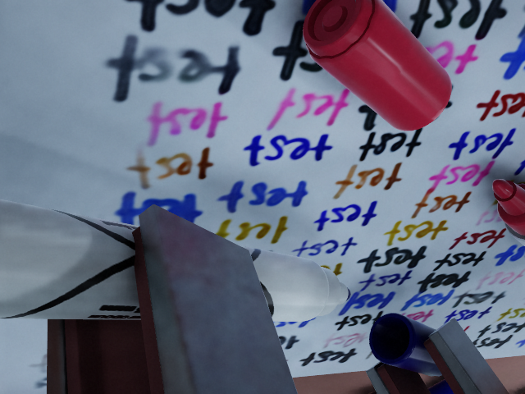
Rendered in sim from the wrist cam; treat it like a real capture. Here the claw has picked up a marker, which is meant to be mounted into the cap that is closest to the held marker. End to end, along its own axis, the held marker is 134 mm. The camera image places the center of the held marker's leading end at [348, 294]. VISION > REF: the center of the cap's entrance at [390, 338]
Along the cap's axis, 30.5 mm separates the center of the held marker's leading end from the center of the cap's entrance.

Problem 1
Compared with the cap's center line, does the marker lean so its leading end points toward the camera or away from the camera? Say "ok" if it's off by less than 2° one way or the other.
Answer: away
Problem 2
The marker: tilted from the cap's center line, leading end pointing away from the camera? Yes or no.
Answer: yes
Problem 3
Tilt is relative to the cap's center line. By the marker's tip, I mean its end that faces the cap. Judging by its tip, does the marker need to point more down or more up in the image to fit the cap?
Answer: down
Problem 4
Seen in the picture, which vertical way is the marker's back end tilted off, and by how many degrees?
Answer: Down, 7°
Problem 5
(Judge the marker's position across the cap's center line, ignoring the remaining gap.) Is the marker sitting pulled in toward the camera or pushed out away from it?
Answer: Pulled in toward the camera, 0.9 mm.
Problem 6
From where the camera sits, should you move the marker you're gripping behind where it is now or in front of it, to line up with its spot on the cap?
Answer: Behind
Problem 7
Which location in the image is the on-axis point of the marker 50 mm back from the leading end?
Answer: [249, 284]
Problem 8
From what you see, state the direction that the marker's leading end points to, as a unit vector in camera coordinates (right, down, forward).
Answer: [0.55, 0.17, 0.82]
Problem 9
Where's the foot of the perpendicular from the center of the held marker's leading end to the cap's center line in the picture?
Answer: [337, 319]
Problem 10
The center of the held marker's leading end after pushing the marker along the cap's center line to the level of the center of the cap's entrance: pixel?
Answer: [400, 315]
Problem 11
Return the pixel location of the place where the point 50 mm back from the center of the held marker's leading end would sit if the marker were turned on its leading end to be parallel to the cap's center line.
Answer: [230, 245]
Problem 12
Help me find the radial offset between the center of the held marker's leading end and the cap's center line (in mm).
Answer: 7.9 mm
